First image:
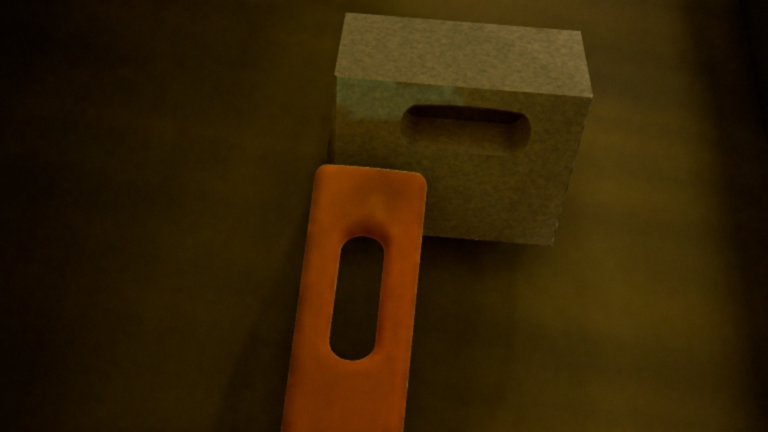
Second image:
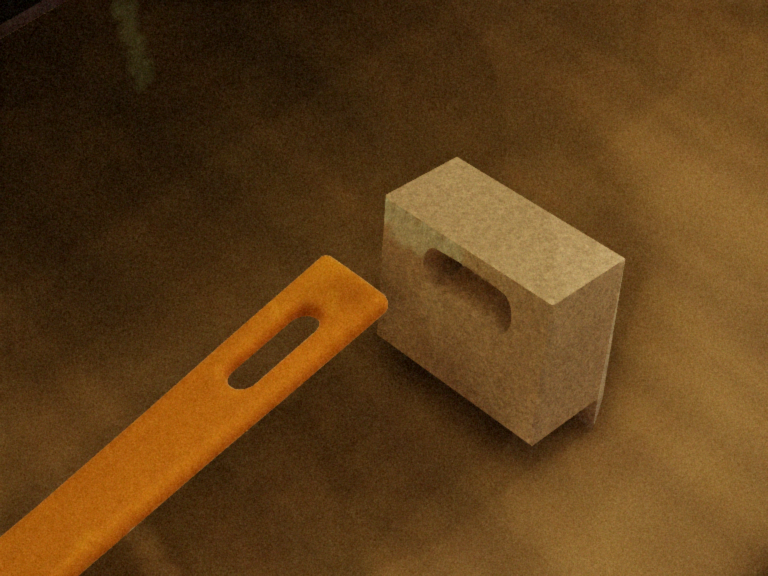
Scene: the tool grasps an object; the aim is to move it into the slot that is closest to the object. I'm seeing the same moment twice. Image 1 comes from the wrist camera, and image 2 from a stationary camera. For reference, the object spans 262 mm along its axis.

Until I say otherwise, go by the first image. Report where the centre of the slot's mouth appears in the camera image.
(465, 130)

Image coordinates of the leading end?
(371, 171)

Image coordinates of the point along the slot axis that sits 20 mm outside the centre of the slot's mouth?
(465, 191)

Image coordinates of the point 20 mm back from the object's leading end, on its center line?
(361, 258)

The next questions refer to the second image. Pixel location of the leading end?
(359, 278)

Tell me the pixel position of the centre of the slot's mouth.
(466, 289)

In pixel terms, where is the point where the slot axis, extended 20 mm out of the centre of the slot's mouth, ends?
(406, 326)

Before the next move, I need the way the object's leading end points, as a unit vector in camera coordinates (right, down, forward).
[0.71, -0.61, 0.35]

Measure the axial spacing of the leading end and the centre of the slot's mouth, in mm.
17

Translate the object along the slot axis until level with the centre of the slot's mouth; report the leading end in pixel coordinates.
(409, 249)

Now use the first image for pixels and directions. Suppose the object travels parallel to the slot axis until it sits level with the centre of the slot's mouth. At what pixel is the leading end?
(377, 120)

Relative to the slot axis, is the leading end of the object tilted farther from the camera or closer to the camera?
Closer

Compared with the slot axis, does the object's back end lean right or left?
Left

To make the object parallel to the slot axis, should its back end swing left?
No

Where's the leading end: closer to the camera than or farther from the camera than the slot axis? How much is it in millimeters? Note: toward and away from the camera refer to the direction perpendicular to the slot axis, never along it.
1 mm closer

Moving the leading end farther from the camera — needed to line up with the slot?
Yes

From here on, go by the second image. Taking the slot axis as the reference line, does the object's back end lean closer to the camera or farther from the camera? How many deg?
13° farther
